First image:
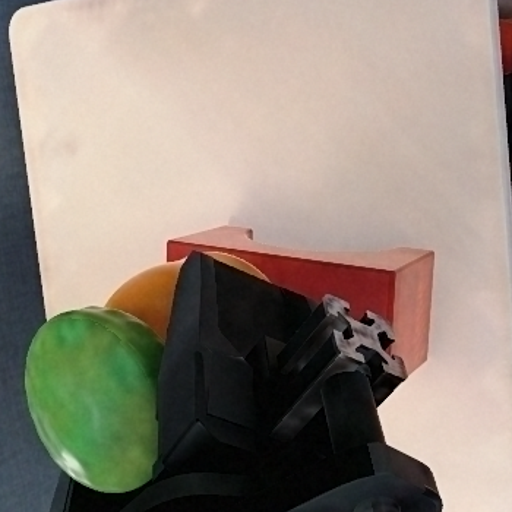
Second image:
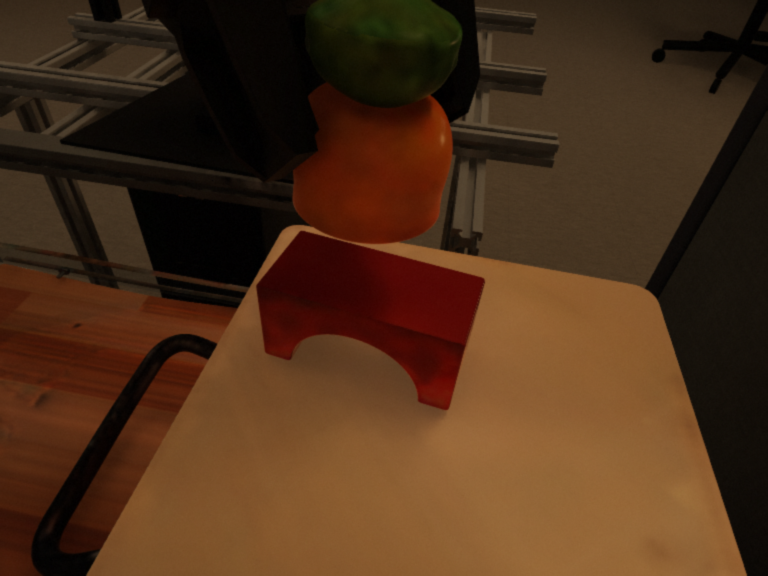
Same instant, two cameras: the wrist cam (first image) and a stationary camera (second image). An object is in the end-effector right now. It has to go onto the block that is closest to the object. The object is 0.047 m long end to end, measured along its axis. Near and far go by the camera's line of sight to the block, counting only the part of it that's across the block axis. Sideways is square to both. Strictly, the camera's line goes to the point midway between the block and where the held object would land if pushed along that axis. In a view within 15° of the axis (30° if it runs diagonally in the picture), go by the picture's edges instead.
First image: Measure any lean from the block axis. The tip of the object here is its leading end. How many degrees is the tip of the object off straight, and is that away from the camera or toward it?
3°, toward the camera
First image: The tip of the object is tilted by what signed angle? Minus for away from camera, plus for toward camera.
+3°
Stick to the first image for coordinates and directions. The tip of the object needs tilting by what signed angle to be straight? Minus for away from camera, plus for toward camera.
-3°
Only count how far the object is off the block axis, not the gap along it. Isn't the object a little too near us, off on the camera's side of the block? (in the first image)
Yes
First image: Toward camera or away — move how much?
3 mm away from the camera.
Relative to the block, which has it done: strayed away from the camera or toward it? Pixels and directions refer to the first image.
toward
